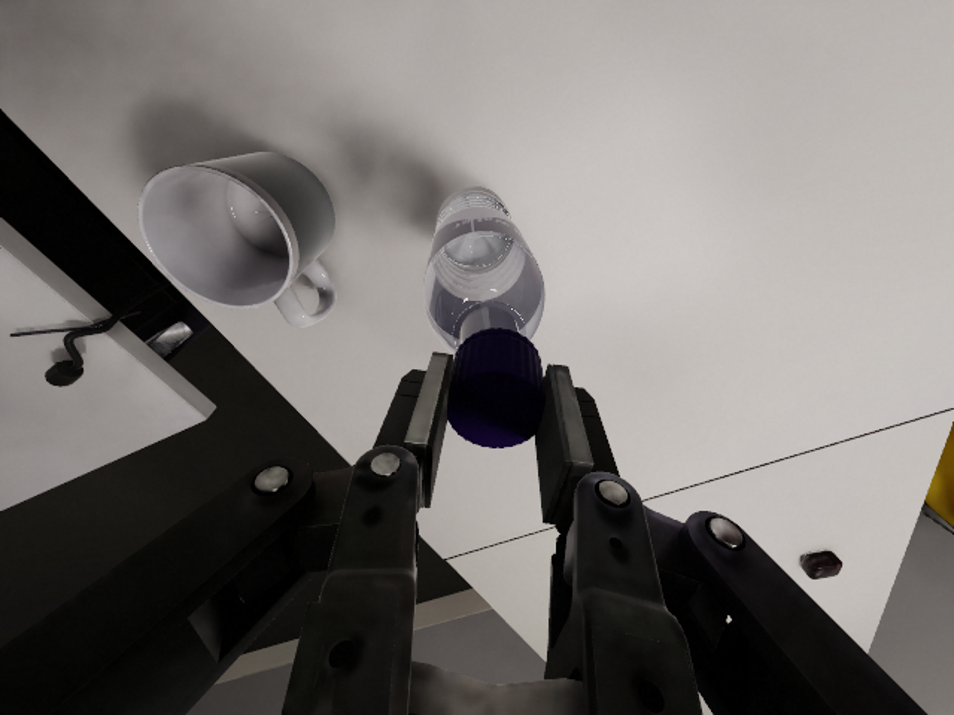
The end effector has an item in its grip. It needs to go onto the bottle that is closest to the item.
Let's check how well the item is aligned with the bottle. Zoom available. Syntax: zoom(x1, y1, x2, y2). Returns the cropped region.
zoom(370, 230, 590, 450)
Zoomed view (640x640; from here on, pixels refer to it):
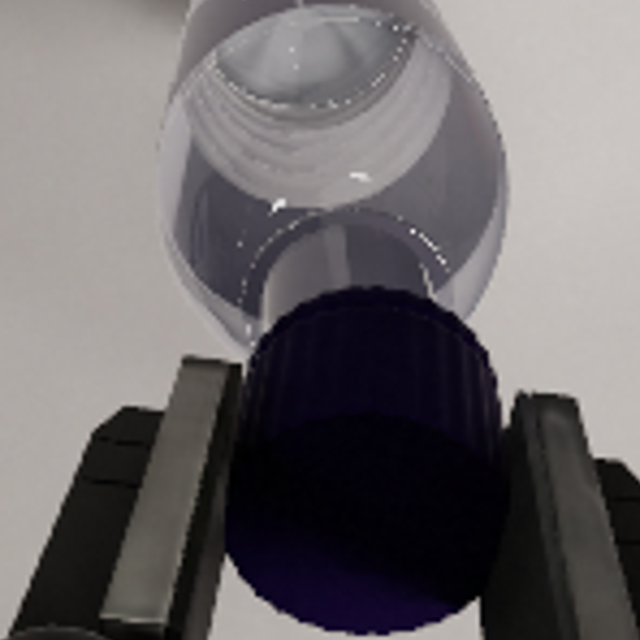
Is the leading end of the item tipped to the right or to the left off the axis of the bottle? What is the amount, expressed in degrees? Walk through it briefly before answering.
Leading end at [370, 394]
20 mm back along its center line: [366, 502]
If it were straight, that would be at [387, 504]
The difference has a component of 20.9 px to the left
At about 9.77 px/mm, that's 20.9 / 9.77 = 2.1 mm
Its tail end leans asin(2.1 / 20) = 6° that way, so its leading end points to the right
So: 6 deg right
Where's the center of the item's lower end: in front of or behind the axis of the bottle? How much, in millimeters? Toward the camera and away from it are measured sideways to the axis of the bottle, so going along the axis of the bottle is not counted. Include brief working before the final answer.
Leading end at [370, 394], bottle at [348, 309]
Gap along the axis ≈ 30.8 mm
Pushed straight on, it lands at [350, 272]
Its miss has a component of 36.2 px toward the viewer
Scale that way ≈ 6.09 px/mm
Offset = 36.2 / 6.09 = 5.9 mm
So: 5.9 mm in front
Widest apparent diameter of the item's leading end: 253 px
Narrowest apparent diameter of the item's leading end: 210 px
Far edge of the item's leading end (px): [384, 493]
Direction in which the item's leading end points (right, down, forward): [0.07, -0.54, 0.84]
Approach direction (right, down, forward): [-0.04, -0.55, 0.84]
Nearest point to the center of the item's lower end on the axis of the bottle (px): [366, 435]
